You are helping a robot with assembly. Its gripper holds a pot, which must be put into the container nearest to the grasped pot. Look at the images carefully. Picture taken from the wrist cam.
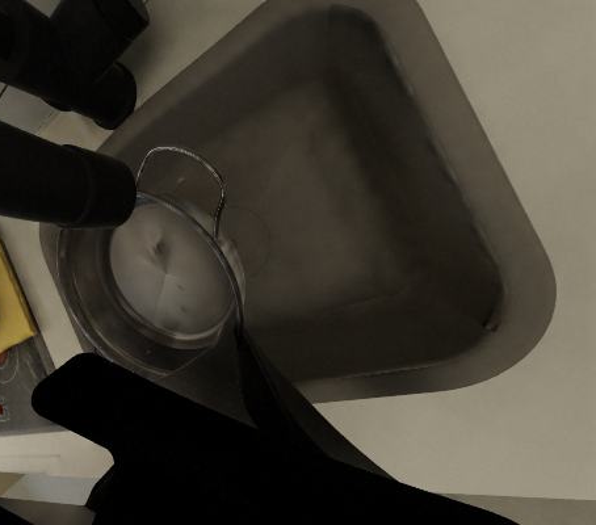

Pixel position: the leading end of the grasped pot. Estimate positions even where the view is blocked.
[166, 273]

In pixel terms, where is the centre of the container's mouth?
[190, 259]

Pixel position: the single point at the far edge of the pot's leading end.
[117, 290]

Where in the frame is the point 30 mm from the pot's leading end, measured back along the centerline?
[134, 300]

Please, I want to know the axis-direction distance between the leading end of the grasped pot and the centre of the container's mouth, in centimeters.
1.4 cm

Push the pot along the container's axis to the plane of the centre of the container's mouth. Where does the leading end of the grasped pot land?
[178, 268]

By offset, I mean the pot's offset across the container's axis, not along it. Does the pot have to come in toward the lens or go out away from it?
in

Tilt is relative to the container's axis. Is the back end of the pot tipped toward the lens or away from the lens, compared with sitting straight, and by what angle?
Away from the lens, 5.0°

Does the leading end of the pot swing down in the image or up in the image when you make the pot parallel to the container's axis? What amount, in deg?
down, 11.6°

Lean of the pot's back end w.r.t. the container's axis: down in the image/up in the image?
down

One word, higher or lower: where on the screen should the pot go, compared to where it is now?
higher

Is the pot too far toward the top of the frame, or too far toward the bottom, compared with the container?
Too far toward the bottom
